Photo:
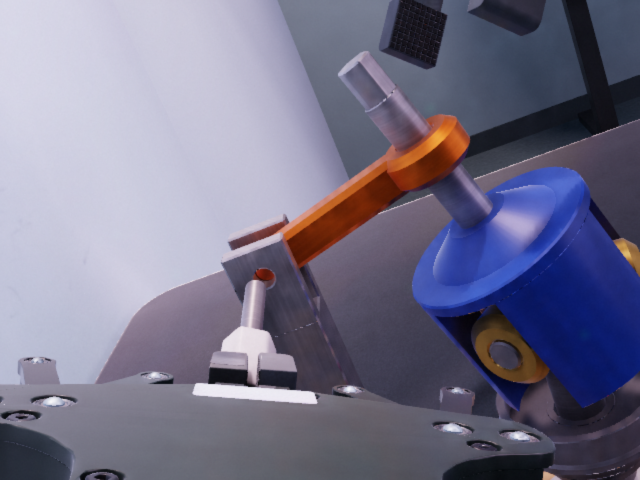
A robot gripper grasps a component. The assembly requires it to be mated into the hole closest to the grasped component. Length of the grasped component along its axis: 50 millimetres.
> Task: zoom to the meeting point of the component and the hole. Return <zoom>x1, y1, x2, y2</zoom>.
<zoom>200, 250, 300, 350</zoom>
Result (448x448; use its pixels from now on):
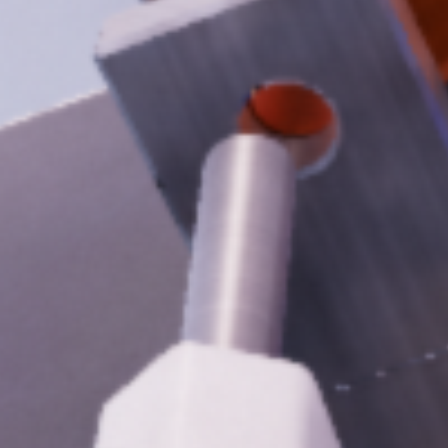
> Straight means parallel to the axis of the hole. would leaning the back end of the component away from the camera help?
no
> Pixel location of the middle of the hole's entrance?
[287, 128]
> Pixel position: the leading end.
[250, 165]
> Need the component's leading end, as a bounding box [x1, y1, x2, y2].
[205, 126, 296, 203]
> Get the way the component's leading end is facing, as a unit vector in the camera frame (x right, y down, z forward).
[-0.01, -0.50, 0.87]
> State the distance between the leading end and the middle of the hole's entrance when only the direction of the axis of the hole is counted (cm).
0.64 cm
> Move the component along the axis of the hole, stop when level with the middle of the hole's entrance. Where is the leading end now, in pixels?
[259, 123]
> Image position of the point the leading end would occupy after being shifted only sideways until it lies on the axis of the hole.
[278, 170]
